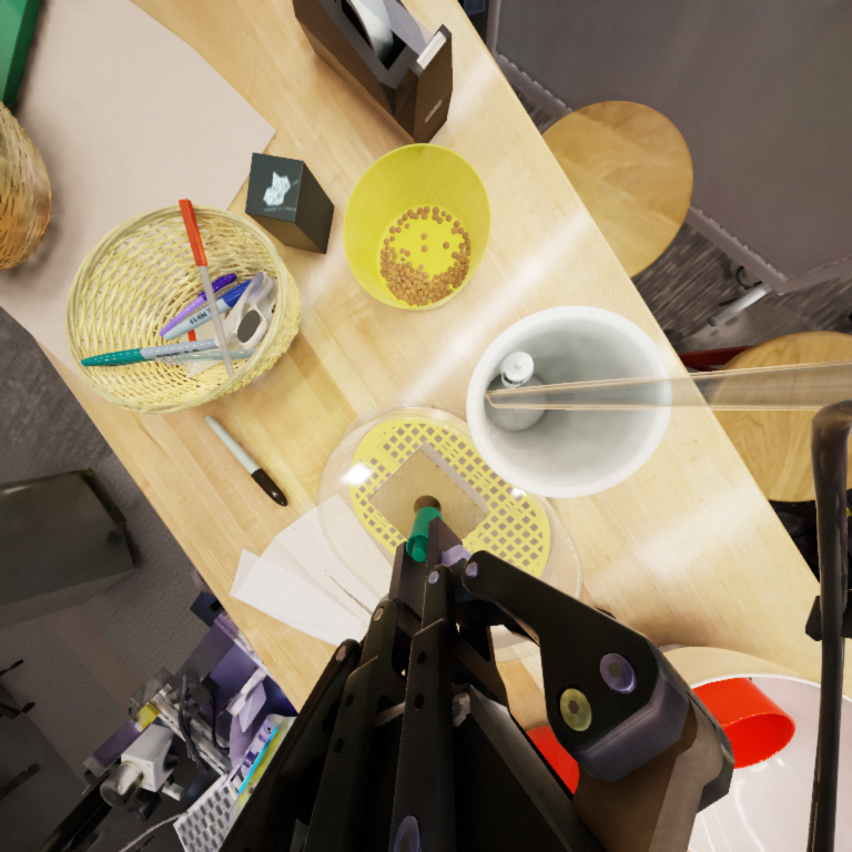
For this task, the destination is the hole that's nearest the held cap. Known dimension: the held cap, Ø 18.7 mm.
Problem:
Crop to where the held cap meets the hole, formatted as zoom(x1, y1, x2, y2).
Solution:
zoom(360, 480, 480, 600)
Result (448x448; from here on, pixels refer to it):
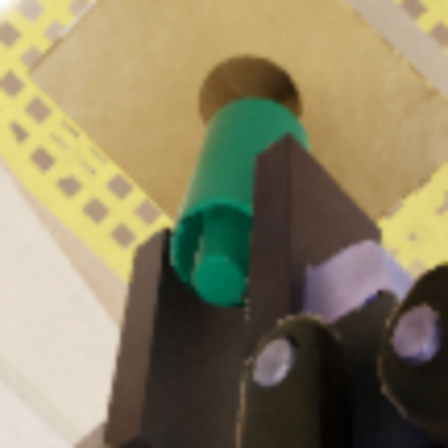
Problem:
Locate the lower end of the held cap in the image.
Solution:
(256, 149)
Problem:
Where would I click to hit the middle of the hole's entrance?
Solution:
(249, 105)
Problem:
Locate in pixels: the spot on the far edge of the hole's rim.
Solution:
(236, 151)
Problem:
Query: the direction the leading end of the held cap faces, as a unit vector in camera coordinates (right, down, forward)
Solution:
[0.15, -0.13, 0.98]
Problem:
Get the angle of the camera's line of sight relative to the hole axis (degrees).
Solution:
26°
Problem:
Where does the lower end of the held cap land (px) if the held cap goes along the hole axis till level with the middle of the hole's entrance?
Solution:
(267, 108)
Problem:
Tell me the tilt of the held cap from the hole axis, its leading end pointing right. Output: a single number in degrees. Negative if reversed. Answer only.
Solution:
0
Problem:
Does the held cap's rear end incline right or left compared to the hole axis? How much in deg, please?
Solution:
0°
